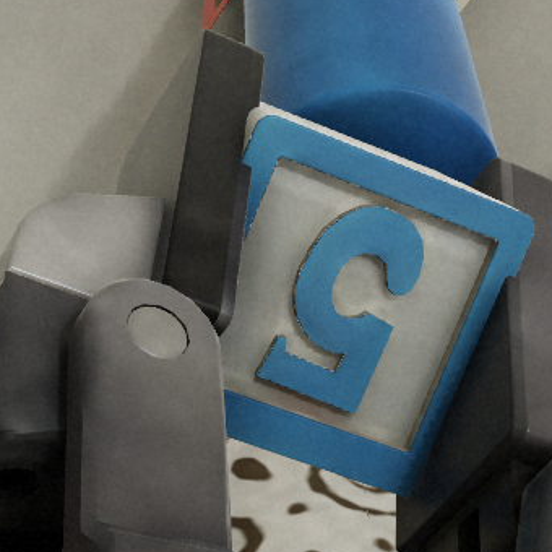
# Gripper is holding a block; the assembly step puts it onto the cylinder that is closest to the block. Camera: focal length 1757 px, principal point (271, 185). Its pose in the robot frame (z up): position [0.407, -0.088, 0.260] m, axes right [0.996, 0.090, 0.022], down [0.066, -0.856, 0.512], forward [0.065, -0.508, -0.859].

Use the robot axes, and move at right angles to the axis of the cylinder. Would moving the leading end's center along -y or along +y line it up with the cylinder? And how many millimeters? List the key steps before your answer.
Move right ≈ 11.6 mm, along [0.98, 0.19, 0.00]
Move farther from the camera ≈ -0.4 mm, along [0.19, -0.98, 0.00]
y: 11.6 × 0.19 + -0.4 × -0.98 = 2.6 mm
=> +y, 2.6 mm

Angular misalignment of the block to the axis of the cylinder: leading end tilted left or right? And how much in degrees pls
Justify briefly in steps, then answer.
Leading end at (277, 253)
20 mm back along its center line: (319, 294)
If it were straight, that would be at (283, 363)
The difference has a component of 43.2 px right
At about 10.07 px/mm, that's 43.2 / 10.07 = 4.3 mm
Its rear end leans asin(4.3 / 20) = 12° that way, so its leading end points left
=> left, 12°

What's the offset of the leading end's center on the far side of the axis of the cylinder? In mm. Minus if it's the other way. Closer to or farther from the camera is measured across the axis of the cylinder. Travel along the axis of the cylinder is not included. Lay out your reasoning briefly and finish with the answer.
Leading end at (277, 253), cylinder at (377, 199)
Gap along the axis ≈ 8.7 mm
Pushed straight on, it lands at (276, 212)
Its miss has a component of 2.7 px farther from the camera
Scale that way ≈ 7.48 px/mm
Offset = 2.7 / 7.48 = 0.4 mm
=> +0.4

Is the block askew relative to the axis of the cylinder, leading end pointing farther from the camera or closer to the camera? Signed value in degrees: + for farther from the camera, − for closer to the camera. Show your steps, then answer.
Leading end at (277, 253)
20 mm back along its center line: (319, 294)
If it were straight, that would be at (283, 363)
The difference has a component of 54.9 px closer to the camera
At about 8.22 px/mm, that's 54.9 / 8.22 = 6.7 mm
Its rear end leans asin(6.7 / 20) = 20° that way, so its leading end points farther from the camera
=> +20

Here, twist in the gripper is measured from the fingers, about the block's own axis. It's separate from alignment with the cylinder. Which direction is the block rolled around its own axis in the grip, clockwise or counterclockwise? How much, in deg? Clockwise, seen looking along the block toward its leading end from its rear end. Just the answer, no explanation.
counterclockwise, 1°

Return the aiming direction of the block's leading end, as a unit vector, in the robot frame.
[-0.15, -0.37, -0.92]

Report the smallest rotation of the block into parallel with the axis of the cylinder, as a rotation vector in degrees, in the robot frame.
[22, -9, 0]
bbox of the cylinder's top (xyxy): [250, 87, 504, 304]
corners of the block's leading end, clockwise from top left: (207, 79), (447, 175), (344, 420), (103, 334)
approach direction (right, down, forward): [-0.02, -0.51, 0.86]
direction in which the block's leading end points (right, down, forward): [-0.20, -0.16, 0.97]
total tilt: 23°
